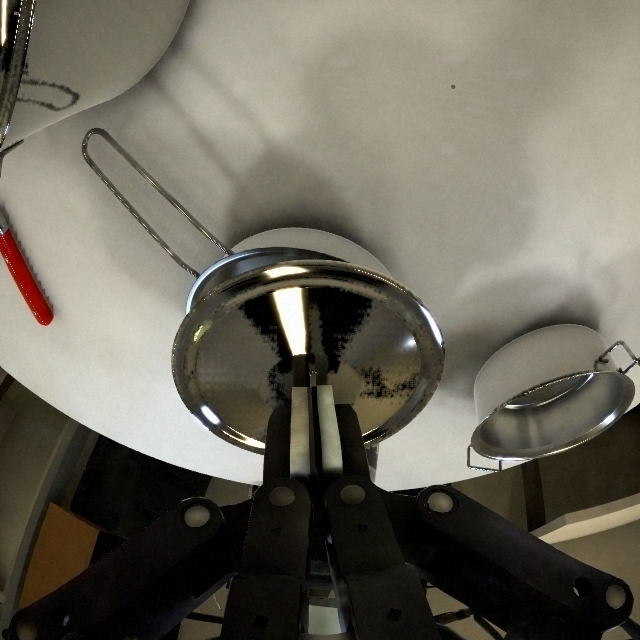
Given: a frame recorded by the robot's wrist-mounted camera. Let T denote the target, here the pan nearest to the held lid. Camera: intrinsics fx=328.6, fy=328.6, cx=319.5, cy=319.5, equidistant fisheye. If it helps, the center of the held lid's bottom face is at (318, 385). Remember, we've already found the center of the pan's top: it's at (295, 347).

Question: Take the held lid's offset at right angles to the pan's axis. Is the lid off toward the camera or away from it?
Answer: toward
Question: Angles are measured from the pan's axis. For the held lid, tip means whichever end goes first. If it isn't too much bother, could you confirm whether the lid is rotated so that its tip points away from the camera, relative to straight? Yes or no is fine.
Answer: Yes
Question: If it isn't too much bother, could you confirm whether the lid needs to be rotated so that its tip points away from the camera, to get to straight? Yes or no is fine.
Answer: No
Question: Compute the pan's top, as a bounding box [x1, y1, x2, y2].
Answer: [185, 246, 416, 407]
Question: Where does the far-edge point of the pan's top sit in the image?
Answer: (287, 403)
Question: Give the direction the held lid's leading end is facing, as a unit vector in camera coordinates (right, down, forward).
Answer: [-0.07, -0.58, 0.81]
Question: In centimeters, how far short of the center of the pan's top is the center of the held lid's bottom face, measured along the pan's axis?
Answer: 2.18 cm
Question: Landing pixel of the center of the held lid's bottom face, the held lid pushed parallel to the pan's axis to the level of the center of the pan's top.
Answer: (326, 340)
